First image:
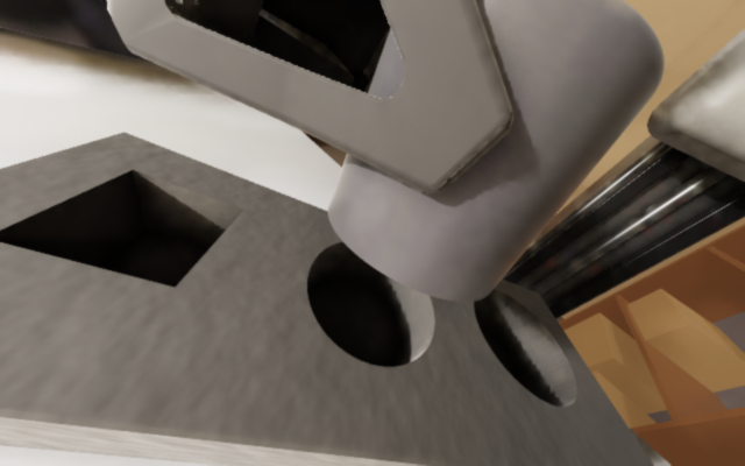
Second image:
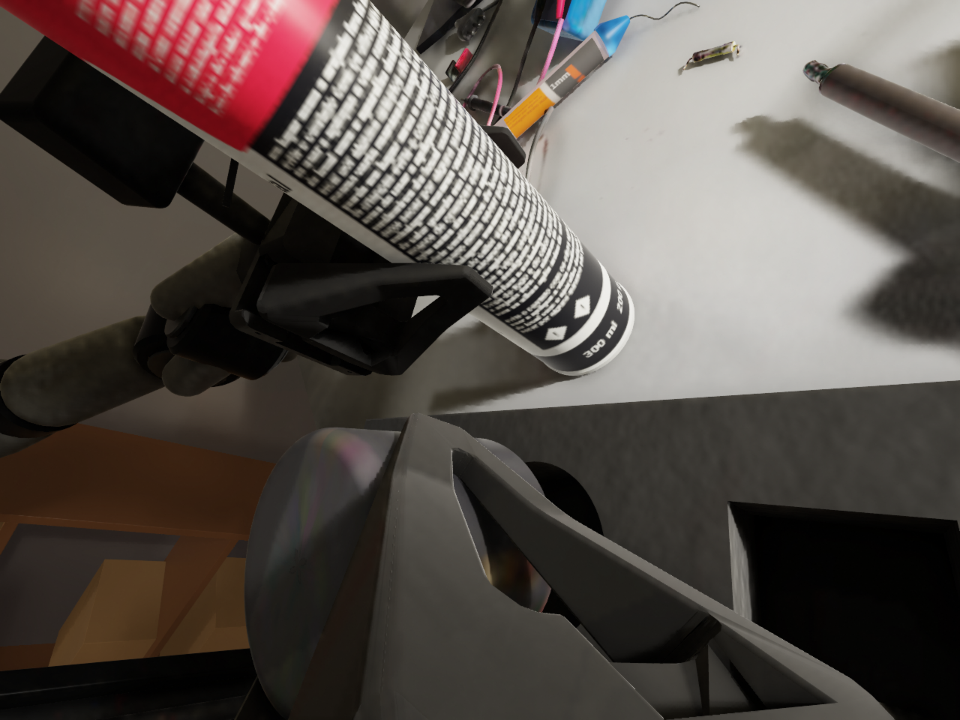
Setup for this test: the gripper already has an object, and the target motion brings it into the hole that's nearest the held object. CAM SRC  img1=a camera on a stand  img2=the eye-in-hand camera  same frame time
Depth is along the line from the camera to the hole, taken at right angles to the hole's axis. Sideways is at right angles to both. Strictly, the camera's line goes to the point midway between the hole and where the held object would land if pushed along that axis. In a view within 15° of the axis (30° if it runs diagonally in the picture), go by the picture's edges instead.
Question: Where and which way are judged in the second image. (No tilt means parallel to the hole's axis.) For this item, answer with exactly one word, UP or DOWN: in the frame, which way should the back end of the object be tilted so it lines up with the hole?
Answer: UP
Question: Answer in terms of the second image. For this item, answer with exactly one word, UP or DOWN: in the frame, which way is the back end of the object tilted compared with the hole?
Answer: DOWN
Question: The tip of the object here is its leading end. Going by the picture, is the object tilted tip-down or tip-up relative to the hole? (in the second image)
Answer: tip-up
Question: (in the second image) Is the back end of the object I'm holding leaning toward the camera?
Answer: Yes.
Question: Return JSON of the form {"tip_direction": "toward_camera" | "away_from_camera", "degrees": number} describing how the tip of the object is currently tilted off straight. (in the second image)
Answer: {"tip_direction": "away_from_camera", "degrees": 2}
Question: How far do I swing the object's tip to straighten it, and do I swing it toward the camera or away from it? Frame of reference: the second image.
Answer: 2°, toward the camera
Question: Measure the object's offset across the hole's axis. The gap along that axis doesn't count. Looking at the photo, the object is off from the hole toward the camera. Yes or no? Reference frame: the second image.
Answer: Yes
